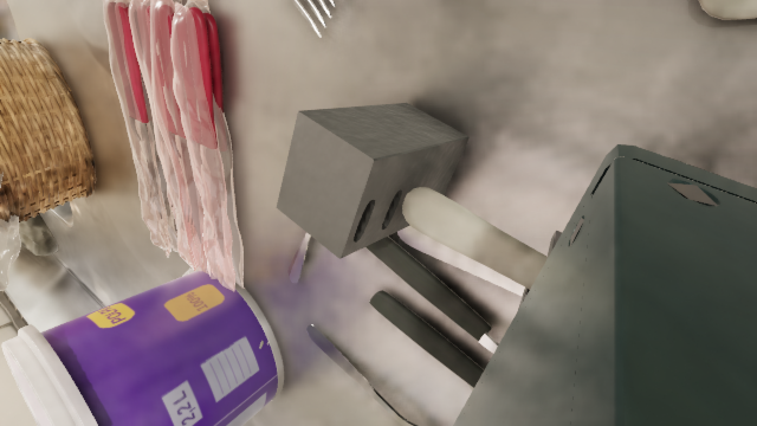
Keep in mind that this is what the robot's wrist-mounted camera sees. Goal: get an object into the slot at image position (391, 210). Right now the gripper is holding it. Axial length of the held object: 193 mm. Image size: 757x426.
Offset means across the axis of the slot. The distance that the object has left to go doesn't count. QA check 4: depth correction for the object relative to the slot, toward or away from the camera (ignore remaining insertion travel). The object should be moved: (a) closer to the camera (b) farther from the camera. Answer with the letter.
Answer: b

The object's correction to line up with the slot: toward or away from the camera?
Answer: Away

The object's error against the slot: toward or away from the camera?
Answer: Toward

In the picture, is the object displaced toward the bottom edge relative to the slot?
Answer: No

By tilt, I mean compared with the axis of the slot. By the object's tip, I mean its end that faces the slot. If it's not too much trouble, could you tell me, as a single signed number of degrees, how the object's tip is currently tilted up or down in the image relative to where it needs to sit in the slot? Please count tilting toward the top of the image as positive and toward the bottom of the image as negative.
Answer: -4°
